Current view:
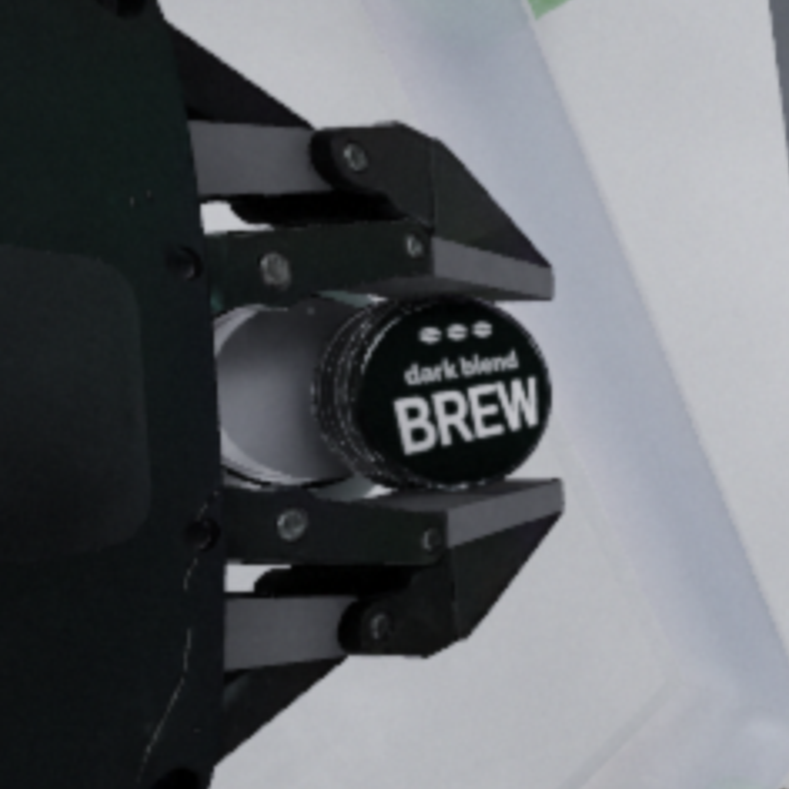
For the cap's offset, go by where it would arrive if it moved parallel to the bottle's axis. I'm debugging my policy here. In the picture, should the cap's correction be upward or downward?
Upward

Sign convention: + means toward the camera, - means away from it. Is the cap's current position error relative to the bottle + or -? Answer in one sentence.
The error is -.
